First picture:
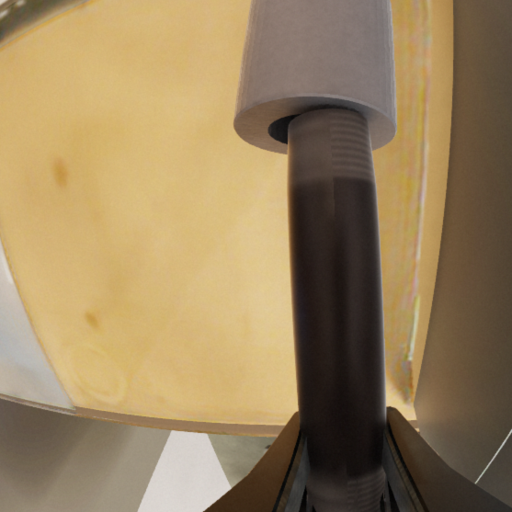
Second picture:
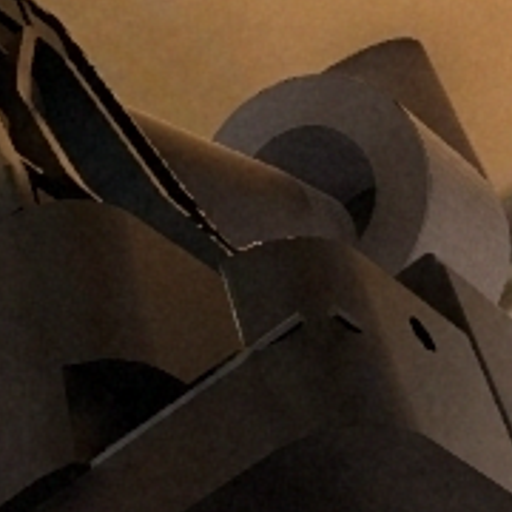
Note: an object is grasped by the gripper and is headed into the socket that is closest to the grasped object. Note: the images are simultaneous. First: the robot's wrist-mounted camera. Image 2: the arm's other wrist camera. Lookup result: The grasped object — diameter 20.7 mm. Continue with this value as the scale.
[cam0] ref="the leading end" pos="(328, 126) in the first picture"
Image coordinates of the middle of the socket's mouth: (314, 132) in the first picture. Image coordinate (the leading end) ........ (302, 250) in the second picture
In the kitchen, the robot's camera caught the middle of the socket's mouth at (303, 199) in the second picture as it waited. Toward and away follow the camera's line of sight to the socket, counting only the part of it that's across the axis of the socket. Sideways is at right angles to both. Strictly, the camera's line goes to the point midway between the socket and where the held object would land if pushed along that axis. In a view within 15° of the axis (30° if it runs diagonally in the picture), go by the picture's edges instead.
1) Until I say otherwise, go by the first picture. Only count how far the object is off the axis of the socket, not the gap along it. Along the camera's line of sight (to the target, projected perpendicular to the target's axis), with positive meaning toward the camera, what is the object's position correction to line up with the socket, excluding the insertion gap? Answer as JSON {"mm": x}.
{"mm": -8.4}
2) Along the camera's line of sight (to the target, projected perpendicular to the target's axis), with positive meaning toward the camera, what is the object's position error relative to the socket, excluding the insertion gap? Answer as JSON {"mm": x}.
{"mm": 8.4}
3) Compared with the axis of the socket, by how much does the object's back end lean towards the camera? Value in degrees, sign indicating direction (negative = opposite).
+2
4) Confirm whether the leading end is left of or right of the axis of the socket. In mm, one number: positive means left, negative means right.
-3.3
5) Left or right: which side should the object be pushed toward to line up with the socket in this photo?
left
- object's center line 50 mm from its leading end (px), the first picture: (338, 336)
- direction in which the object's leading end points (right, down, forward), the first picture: [-0.05, -1.00, 0.01]
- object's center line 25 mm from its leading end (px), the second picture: (223, 223)
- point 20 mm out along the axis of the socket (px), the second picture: (248, 166)
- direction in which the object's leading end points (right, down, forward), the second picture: [0.48, 0.15, 0.86]
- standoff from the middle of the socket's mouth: 1.6 mm
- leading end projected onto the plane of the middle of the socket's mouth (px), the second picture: (307, 252)
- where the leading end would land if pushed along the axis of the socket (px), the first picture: (328, 120)
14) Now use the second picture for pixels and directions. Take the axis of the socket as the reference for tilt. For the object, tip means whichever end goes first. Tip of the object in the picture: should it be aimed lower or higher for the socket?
lower
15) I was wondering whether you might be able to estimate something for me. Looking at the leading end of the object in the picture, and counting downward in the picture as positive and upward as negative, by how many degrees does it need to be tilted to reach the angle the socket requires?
+5°
